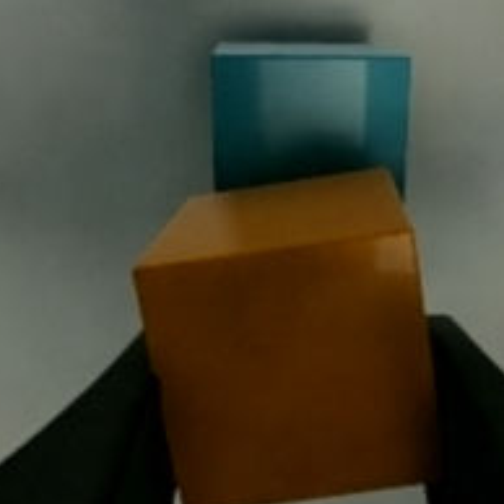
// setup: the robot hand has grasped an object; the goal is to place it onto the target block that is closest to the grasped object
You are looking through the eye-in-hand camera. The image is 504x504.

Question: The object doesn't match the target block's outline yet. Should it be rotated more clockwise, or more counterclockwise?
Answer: It should be rotated more clockwise.
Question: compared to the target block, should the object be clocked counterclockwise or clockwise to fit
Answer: clockwise
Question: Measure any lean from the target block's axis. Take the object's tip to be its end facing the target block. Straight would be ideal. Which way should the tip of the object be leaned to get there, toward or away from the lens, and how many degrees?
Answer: Toward the lens, 4.1°
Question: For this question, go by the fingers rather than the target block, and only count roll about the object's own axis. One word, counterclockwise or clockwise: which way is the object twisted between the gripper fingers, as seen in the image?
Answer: counterclockwise
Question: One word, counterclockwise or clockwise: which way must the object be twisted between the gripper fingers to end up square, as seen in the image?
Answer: clockwise
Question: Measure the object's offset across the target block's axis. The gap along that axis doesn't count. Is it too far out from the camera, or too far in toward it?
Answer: Too far out from the camera, 22.3 mm.
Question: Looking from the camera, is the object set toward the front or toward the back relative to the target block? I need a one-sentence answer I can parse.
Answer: It is set toward the back.
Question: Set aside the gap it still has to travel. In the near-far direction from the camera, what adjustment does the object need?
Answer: Move it nearer the camera.
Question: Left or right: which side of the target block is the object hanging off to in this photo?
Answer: left
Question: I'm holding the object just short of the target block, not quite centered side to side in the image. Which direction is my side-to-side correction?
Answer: Rightward.
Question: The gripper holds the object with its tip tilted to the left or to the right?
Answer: The tip is tilted to the right.
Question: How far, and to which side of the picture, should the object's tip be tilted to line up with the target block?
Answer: 6.5° to the left
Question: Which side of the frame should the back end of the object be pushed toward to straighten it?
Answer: Right
